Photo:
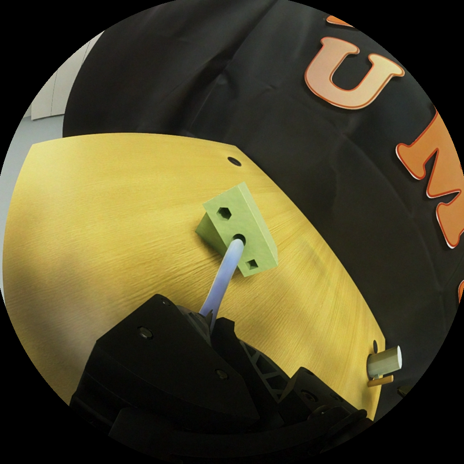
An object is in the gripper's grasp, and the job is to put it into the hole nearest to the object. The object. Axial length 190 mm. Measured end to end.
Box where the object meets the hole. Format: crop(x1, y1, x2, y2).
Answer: crop(190, 200, 290, 300)
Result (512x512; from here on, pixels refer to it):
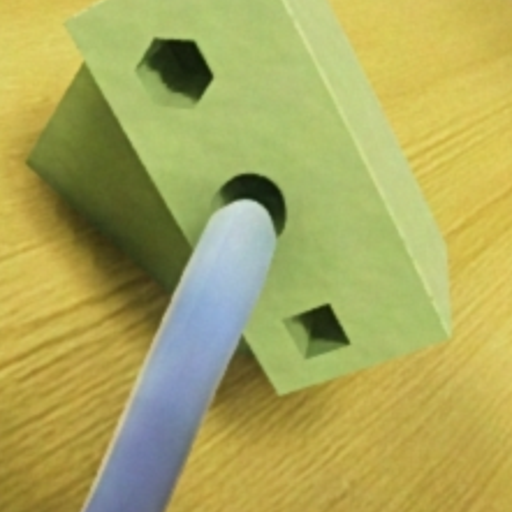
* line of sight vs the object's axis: 35°

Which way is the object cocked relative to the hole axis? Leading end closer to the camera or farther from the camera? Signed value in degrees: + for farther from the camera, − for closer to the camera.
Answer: -8
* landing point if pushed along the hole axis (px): (255, 202)

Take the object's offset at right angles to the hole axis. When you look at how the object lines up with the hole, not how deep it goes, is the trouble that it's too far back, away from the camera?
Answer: No

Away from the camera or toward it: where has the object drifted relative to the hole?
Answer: Toward it
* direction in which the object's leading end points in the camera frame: [0.25, -0.48, 0.84]
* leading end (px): (246, 223)
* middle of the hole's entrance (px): (249, 210)
